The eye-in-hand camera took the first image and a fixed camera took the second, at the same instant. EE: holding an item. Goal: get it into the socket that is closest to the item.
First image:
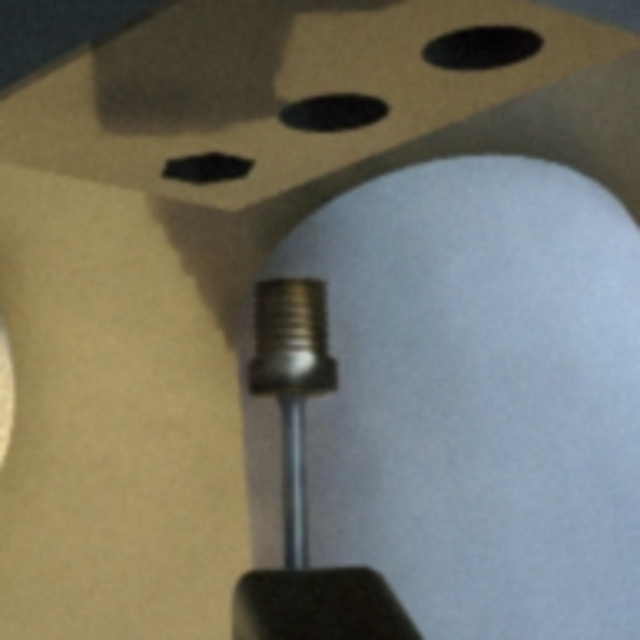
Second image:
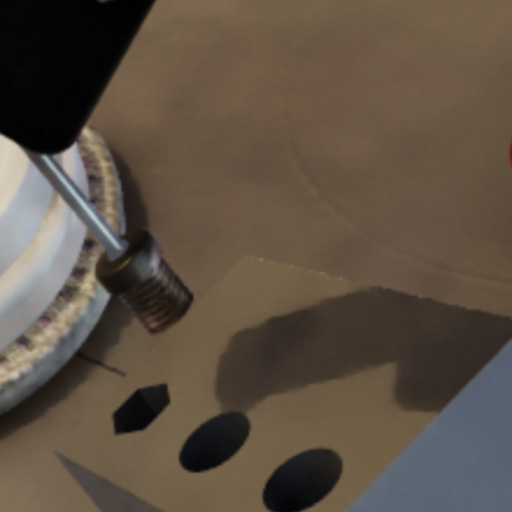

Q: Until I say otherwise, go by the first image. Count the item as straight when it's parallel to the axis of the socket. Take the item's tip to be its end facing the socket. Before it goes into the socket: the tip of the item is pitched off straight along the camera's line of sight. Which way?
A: Toward the lens
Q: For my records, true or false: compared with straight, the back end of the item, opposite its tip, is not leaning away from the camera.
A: False
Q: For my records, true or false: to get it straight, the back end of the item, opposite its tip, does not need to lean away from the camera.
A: True
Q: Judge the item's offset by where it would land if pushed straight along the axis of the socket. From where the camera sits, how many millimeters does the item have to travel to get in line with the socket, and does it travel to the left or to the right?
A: 4.4 mm, to the right
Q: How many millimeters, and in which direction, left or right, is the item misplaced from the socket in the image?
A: 4.4 mm, left
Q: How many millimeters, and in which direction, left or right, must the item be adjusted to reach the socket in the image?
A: 4.4 mm, right
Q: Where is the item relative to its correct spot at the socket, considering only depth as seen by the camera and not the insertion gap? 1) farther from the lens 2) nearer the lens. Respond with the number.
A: 2
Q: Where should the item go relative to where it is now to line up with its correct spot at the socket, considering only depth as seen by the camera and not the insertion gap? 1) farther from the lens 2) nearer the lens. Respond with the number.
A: 1
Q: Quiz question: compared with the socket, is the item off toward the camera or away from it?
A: Toward it
